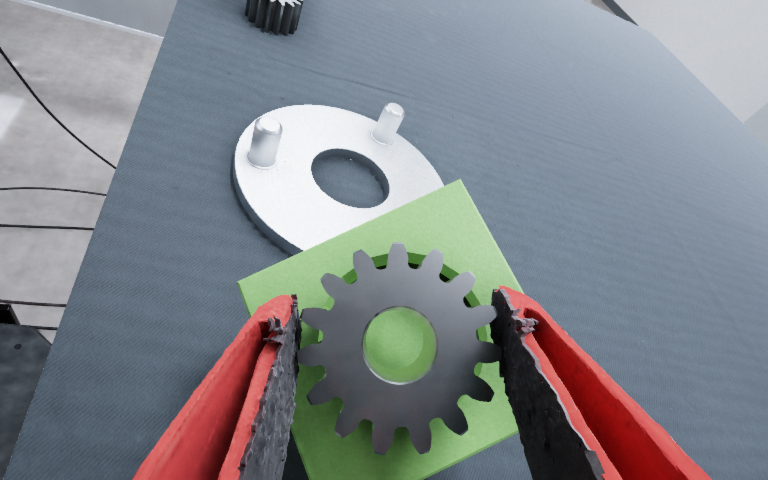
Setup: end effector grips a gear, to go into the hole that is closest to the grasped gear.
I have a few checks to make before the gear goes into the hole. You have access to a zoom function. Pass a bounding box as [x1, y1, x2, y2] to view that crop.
[280, 120, 640, 480]
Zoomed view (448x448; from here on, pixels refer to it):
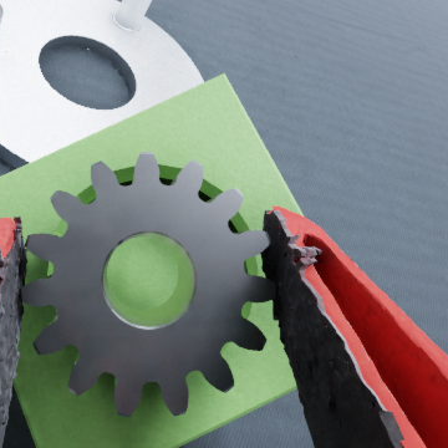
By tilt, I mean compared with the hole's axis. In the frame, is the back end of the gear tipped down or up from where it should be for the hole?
down
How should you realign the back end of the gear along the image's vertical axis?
Tilt it up
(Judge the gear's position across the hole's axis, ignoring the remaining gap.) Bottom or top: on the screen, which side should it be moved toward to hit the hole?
top
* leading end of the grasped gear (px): [142, 272]
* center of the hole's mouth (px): [151, 265]
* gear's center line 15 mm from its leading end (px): [146, 276]
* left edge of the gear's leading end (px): [41, 273]
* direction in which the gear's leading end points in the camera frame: [-0.02, 0.19, 0.98]
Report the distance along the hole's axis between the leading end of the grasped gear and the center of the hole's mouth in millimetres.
Unclear when looking along the axis: probably 0 to 12 mm. A side view would help.
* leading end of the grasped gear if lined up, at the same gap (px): [150, 264]
